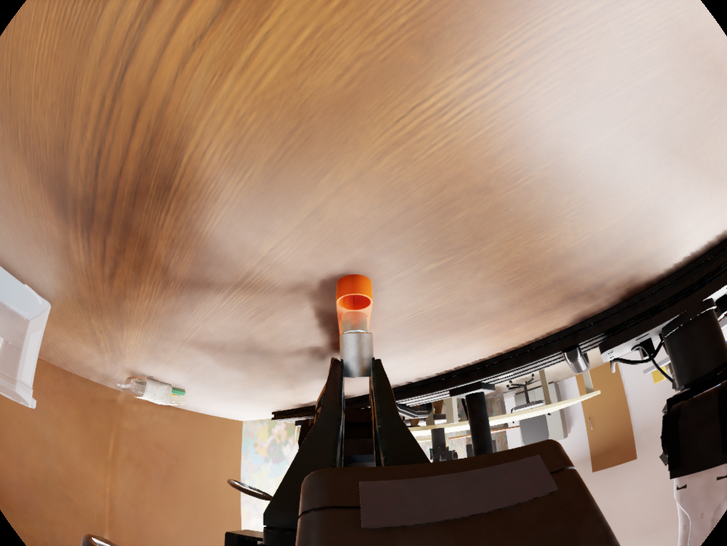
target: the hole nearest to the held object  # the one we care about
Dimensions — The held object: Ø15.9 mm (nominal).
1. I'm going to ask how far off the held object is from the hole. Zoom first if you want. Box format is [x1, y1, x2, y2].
[280, 260, 420, 400]
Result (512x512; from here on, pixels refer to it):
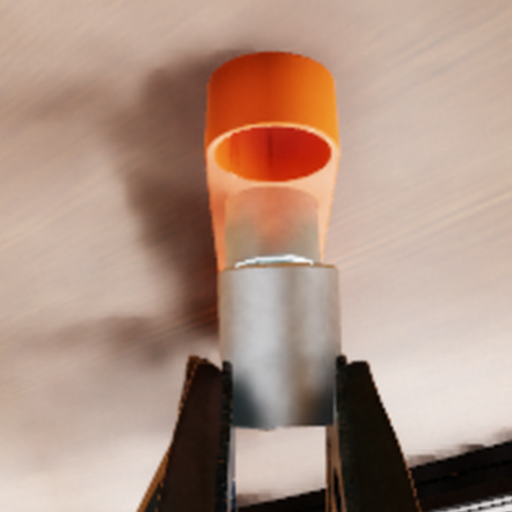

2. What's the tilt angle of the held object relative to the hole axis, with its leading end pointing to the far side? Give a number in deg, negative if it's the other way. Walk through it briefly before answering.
If it were straight, the held object would be seen about 67° from end-on
It's seen about 84° from end-on
Its back end leans 84 - 67 = 17° to the far side, so its leading end points to the near side
So: -17

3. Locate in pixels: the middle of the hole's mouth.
[272, 155]

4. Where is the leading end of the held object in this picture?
[278, 268]

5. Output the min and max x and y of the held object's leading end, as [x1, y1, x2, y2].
[218, 262, 338, 274]

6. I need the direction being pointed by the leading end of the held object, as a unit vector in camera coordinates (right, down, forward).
[-0.04, -0.95, 0.30]

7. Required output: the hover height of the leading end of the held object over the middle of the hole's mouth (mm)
16.7

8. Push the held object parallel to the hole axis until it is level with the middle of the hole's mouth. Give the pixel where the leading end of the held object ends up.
[276, 156]
